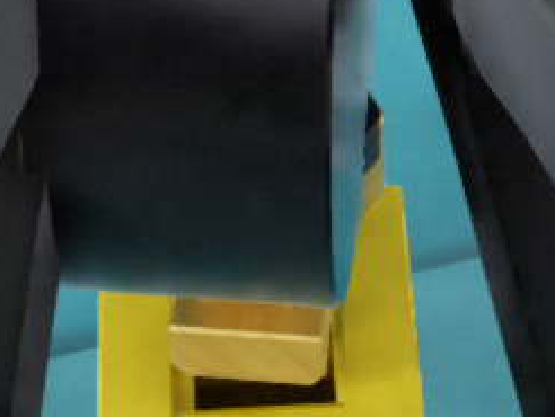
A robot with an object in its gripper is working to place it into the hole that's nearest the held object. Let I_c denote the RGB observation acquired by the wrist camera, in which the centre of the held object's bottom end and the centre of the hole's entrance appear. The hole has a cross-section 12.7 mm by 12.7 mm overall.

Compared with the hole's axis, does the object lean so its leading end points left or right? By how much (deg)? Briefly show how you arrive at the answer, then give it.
Leading end at [257, 324]
30 mm back along its center line: [241, 94]
If it were straight, that would be at [238, 105]
The difference has a component of 4.1 px right
At about 13.95 px/mm, that's 4.1 / 13.95 = 0.3 mm
Its tail end leans asin(0.3 / 30) = 1° that way, so its leading end points left
So: 1 degree left

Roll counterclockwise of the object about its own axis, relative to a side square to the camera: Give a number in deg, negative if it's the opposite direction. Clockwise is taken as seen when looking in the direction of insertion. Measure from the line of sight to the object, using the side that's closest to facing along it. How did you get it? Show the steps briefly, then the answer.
Across its leading end, its midline runs from [189, 319] to [326, 329]
Square to the camera, that would run from [189, 329] to [326, 319]
So it's rolled about 10° clockwise
So: -10

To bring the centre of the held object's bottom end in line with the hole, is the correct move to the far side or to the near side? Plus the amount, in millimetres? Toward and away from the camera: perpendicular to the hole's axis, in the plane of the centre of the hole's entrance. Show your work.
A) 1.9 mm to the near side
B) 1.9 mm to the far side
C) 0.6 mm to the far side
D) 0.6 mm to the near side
Leading end at [257, 324], hole at [256, 330]
Gap along the axis ≈ 4.2 mm
Pushed straight in, it lands at [260, 351]
Its miss has a component of 21.3 px to the near side
Scale that way ≈ 11.24 px/mm
Offset = 21.3 / 11.24 = 1.9 mm
So: B

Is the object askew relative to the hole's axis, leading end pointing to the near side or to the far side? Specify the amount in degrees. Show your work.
If it were straight, the object would be seen about 30° from end-on
It's seen about 32° from end-on
Its tail end leans 32 - 30 = 2° to the far side, so its leading end points to the near side
So: 2 degrees to the near side

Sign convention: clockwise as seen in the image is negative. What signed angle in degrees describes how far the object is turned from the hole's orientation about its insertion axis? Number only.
-8

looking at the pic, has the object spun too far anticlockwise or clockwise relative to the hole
clockwise
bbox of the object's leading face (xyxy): [180, 259, 332, 392]
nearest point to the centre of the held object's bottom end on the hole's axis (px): [254, 303]
